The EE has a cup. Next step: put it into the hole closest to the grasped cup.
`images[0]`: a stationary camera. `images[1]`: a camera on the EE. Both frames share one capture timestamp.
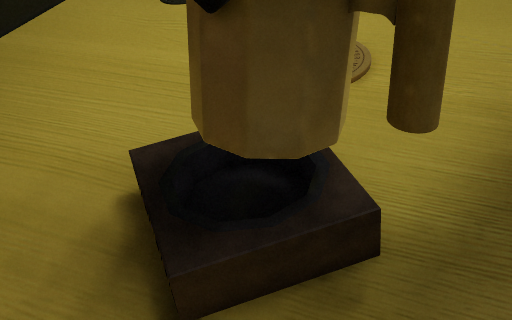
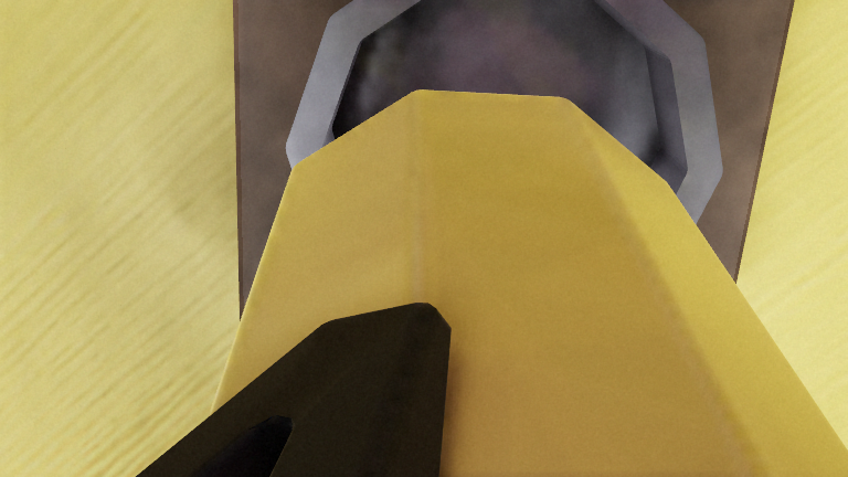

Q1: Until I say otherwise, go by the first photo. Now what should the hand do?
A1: Tilt the cup's back end 8.2 degrees left and 3.7 degrees closer to the camera, pivoting on its leading end. Move the cup 17.4 mm left and 4.2 mm farther from the camera. Then push it straight in.
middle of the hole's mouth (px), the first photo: (243, 173)
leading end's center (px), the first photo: (268, 122)
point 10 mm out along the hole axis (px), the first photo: (241, 159)
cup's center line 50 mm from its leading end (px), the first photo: (272, 31)
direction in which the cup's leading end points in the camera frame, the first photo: [-0.03, 0.85, 0.52]
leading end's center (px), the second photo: (470, 283)
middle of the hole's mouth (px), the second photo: (505, 160)
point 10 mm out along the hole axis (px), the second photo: (509, 172)
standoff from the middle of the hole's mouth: 34.6 mm
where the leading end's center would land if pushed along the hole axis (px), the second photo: (462, 224)
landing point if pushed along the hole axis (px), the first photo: (274, 173)
